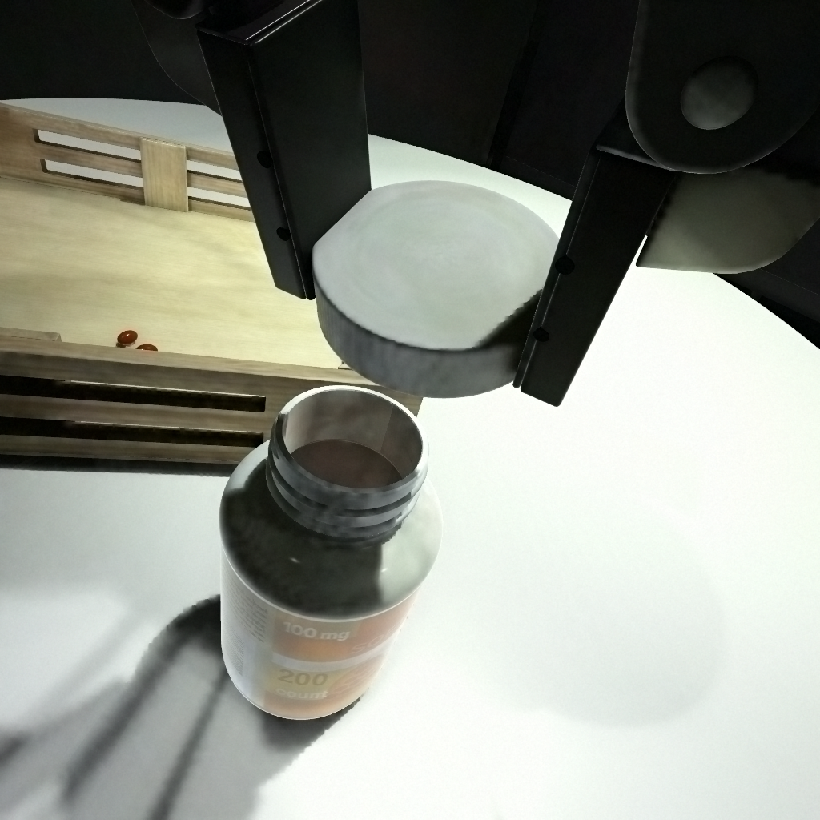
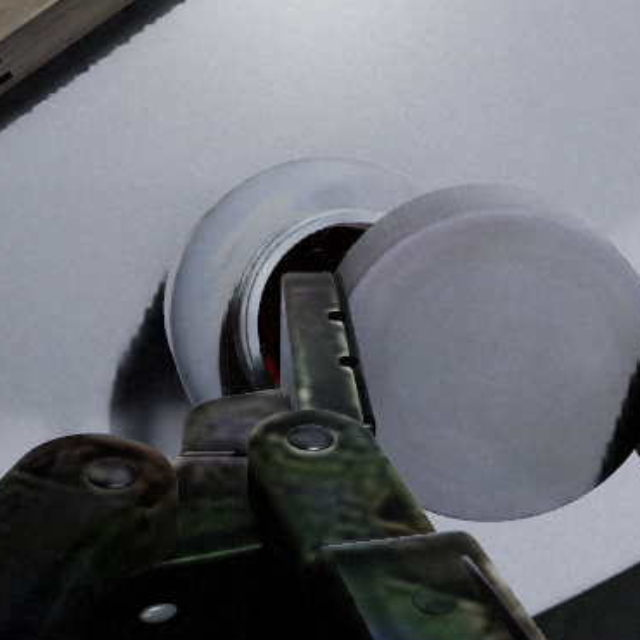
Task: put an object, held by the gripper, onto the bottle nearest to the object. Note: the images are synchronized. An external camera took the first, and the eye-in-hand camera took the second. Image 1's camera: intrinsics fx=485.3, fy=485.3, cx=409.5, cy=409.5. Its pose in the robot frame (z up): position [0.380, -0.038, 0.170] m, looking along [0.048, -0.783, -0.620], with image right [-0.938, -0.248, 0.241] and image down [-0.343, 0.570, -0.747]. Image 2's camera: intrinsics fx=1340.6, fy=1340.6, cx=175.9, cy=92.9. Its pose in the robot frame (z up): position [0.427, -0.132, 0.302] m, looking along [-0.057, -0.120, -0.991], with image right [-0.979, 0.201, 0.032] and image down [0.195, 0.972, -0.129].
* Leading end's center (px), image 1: (435, 303)
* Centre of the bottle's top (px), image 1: (354, 433)
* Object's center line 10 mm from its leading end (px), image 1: (441, 256)
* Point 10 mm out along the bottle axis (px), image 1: (363, 399)
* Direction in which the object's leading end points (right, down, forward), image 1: [-0.04, 0.56, 0.83]
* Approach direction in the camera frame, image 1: [-0.24, 0.75, 0.62]
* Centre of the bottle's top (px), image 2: (358, 325)
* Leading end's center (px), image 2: (478, 335)
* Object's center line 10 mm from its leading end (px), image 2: (495, 368)
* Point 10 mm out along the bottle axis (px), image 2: (370, 328)
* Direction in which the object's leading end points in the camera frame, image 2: [0.01, -0.21, 0.98]
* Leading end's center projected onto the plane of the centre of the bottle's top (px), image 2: (416, 323)
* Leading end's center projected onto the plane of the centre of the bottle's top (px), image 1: (389, 451)
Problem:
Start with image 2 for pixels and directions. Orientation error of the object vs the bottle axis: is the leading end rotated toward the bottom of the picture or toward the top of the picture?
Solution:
Up
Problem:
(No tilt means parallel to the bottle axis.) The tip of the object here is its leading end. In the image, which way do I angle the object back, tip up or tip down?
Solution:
Tip down
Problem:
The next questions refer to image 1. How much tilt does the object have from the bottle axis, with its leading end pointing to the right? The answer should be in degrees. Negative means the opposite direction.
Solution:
+9
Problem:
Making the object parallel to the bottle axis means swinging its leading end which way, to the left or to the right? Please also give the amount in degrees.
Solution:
Left, 9°
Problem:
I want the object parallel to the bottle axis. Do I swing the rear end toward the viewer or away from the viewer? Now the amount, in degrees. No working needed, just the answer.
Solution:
Away, 18°
